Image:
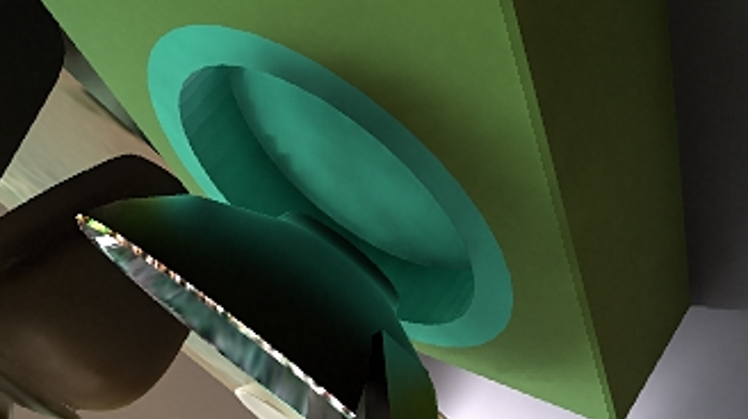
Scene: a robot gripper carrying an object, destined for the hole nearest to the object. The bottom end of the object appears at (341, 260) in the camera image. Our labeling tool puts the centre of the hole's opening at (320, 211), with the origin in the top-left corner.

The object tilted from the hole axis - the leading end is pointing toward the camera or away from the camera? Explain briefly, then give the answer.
If it were straight, the object would be seen about 68° from end-on
It's seen about 76° from end-on
Its tail end leans 76 - 68 = 8° away from the camera, so its leading end points toward the camera
So: toward

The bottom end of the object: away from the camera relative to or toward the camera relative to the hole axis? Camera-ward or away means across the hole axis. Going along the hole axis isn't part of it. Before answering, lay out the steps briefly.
Leading end at (341, 260), hole at (320, 211)
Gap along the axis ≈ 7.1 mm
Pushed straight in, it lands at (361, 234)
Its miss has a component of 7.7 px toward the camera
Scale that way ≈ 2.0 px/mm
Offset = 7.7 / 2.0 = 3.8 mm
So: toward

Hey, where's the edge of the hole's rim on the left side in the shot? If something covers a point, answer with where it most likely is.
(178, 98)

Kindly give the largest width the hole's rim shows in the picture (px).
364 px

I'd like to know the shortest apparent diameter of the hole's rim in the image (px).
149 px

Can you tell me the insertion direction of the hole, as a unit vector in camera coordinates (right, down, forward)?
[0.57, -0.77, 0.28]

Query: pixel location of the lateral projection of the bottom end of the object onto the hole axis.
(300, 237)

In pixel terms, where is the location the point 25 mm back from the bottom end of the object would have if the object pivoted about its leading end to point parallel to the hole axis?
(266, 358)

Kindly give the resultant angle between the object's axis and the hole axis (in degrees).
7 deg

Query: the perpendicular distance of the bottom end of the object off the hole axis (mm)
10.2 mm
